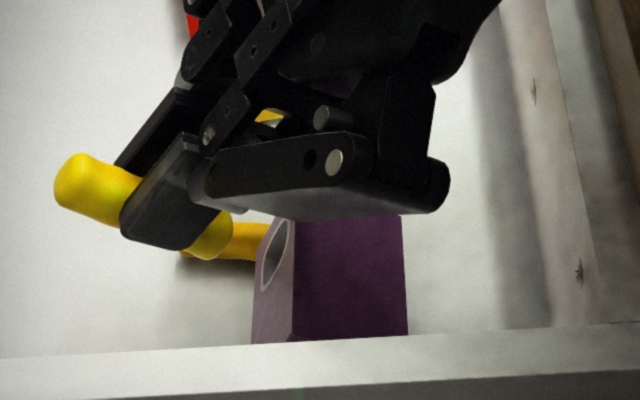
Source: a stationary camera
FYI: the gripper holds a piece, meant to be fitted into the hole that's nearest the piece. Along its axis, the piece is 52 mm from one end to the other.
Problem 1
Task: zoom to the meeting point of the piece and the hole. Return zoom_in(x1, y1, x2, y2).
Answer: zoom_in(50, 90, 350, 390)
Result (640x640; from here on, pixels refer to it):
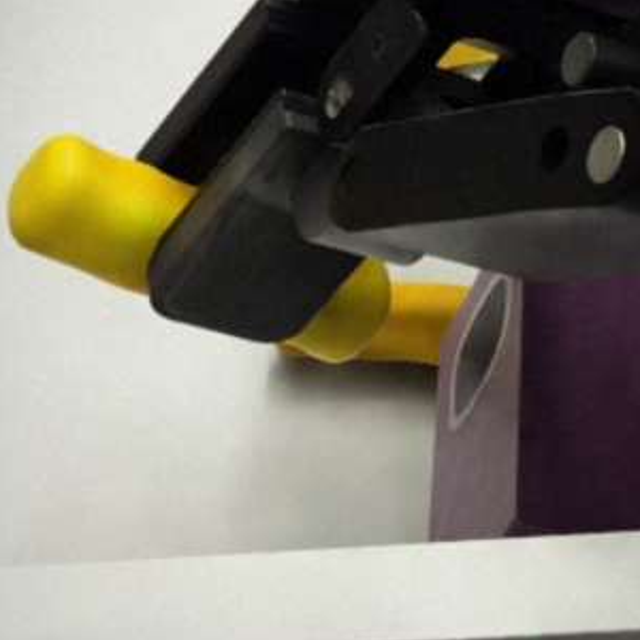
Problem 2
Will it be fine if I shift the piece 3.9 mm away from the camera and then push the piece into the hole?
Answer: No. That move goes the wrong way. Tilt the piece's rear end 19.7° away from the camera, pivoting on its leading end. Shift the piece 3.9 mm towards the camera. Then push it straight in.
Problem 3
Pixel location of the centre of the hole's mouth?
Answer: x=479, y=346
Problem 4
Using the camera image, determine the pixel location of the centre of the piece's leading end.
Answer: x=368, y=314
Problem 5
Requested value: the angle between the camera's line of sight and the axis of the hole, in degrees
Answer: 75.9
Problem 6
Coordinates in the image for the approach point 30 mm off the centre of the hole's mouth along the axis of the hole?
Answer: x=266, y=274
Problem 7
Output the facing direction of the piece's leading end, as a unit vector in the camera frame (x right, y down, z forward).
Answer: [0.76, 0.32, 0.57]
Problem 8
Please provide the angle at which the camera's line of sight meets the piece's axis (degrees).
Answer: 58.4
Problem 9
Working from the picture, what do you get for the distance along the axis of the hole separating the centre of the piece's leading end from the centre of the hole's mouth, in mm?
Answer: 14.7
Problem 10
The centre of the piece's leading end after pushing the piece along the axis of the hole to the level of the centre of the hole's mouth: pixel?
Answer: x=471, y=348
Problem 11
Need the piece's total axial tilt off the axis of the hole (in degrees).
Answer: 19.8
